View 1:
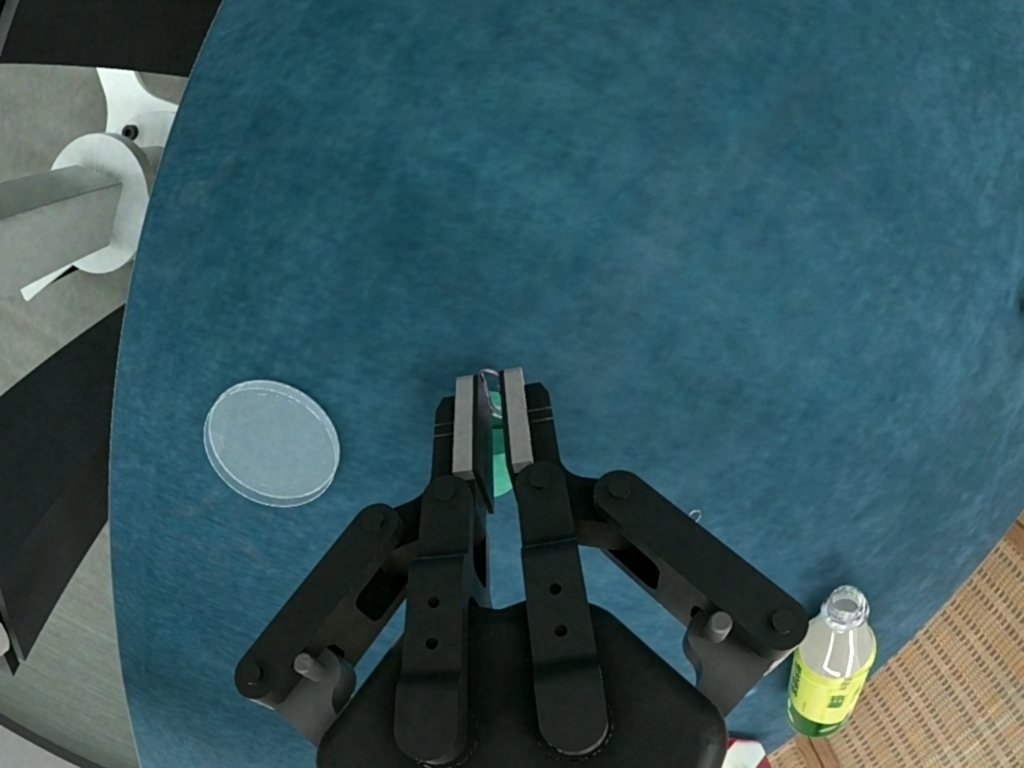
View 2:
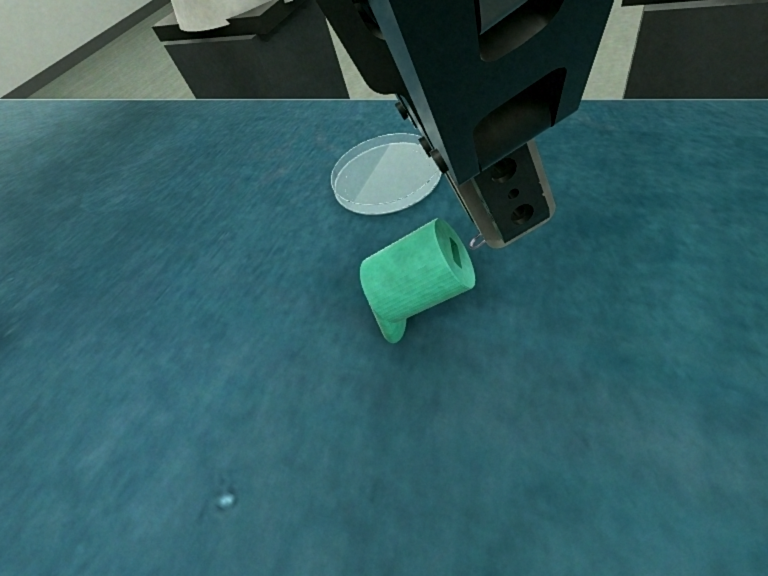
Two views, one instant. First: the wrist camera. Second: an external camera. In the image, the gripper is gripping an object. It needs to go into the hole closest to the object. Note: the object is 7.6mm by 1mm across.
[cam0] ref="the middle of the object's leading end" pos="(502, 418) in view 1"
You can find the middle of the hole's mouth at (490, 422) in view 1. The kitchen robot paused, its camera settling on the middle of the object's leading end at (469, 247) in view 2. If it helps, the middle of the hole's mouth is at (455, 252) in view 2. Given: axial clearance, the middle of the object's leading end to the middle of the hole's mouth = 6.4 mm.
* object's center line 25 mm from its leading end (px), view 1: (488, 376)
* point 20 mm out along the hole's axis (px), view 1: (493, 387)
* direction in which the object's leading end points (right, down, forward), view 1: [0.15, 0.55, 0.82]
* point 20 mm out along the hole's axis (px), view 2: (508, 225)
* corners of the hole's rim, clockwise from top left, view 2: (449, 235), (457, 244), (462, 270), (453, 261)
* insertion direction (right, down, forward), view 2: [-0.78, 0.40, 0.47]
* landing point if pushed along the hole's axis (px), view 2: (453, 256)
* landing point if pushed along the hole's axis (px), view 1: (501, 428)
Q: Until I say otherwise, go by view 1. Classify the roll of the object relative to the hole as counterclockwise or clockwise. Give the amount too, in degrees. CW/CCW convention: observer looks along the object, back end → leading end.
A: clockwise, 21.2 degrees
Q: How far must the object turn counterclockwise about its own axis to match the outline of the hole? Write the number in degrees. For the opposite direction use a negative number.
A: +21.2
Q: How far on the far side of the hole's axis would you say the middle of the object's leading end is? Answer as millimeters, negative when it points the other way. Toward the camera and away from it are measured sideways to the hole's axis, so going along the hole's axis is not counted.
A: -2.2
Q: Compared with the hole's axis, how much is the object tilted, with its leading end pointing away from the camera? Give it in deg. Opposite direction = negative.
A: +5.1
